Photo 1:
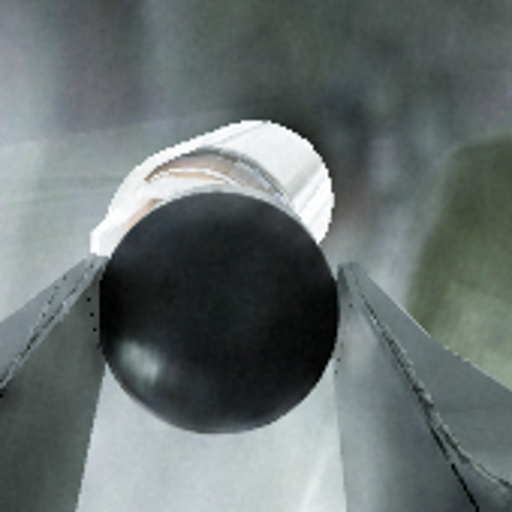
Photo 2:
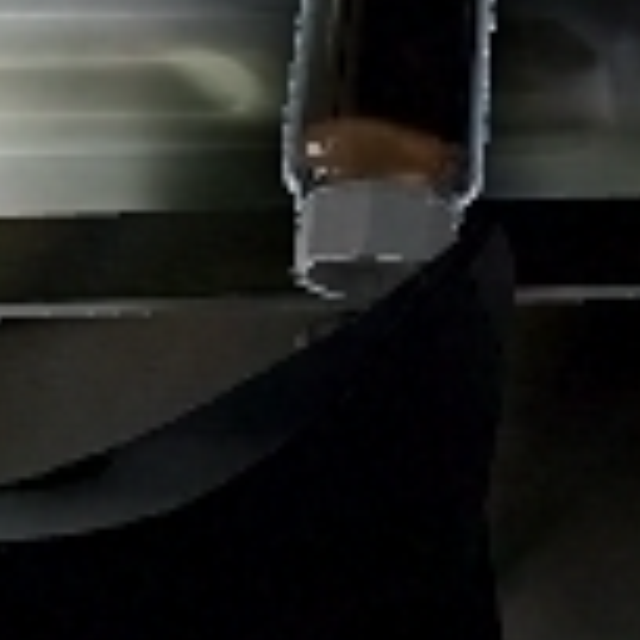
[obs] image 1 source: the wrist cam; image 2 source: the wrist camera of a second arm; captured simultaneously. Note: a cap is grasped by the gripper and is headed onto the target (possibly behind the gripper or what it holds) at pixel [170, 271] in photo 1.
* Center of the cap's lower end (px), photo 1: [221, 293]
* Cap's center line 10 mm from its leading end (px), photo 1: [219, 304]
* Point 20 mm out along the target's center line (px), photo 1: [136, 301]
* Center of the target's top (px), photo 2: [374, 279]
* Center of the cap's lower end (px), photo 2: [391, 322]
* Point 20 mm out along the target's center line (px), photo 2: [365, 376]
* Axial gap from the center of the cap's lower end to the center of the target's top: 0.6 cm
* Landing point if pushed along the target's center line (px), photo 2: [393, 295]
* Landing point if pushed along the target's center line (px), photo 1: [228, 284]
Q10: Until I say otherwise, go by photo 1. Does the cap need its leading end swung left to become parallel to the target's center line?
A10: No
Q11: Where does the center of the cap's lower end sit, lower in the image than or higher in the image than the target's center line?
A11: Lower
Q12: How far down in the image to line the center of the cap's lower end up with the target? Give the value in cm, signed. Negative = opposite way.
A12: -0.2
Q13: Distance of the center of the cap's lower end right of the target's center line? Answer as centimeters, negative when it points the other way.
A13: 1.0
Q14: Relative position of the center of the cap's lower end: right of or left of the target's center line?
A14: Right
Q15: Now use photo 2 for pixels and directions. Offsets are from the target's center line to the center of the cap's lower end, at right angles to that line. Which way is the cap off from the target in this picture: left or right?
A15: right
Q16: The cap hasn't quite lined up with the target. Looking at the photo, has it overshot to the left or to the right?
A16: It has overshot to the right.
